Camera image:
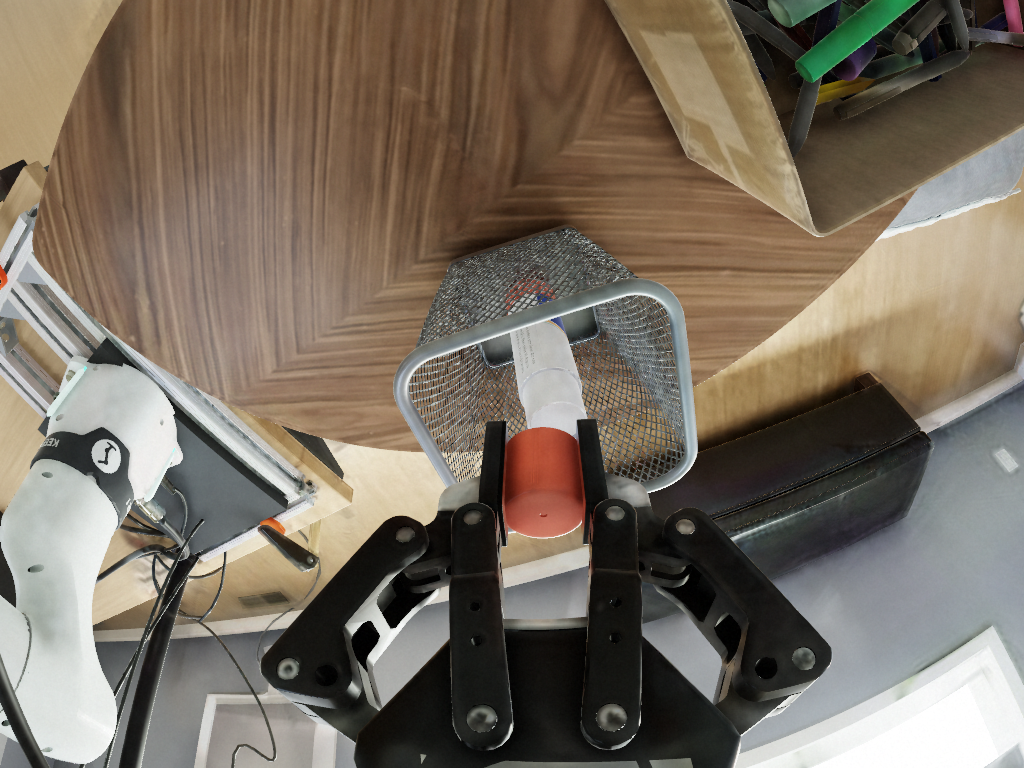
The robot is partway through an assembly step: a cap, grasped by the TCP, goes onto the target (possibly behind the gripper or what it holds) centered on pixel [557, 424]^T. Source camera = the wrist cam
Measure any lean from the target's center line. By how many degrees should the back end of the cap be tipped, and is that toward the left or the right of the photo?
6°, toward the right.

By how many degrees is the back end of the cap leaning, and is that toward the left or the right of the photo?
6°, toward the left.

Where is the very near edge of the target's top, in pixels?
[553, 402]

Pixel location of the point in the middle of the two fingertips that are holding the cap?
[542, 441]

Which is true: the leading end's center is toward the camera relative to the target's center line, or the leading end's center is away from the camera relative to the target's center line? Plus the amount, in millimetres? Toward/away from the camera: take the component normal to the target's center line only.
toward, 6.8 mm

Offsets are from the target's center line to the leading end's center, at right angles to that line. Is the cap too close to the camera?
Yes.

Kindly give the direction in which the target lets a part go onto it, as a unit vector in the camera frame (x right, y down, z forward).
[-0.08, -0.61, 0.79]

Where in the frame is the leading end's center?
[542, 455]

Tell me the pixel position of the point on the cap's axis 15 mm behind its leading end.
[543, 488]

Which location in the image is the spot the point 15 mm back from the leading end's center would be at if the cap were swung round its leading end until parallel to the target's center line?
[548, 488]

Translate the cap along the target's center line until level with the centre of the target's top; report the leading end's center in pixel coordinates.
[535, 415]

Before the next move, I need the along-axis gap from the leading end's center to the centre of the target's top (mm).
20.4 mm

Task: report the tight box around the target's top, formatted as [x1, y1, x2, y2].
[527, 401, 587, 446]

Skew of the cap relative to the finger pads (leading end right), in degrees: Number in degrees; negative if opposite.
0
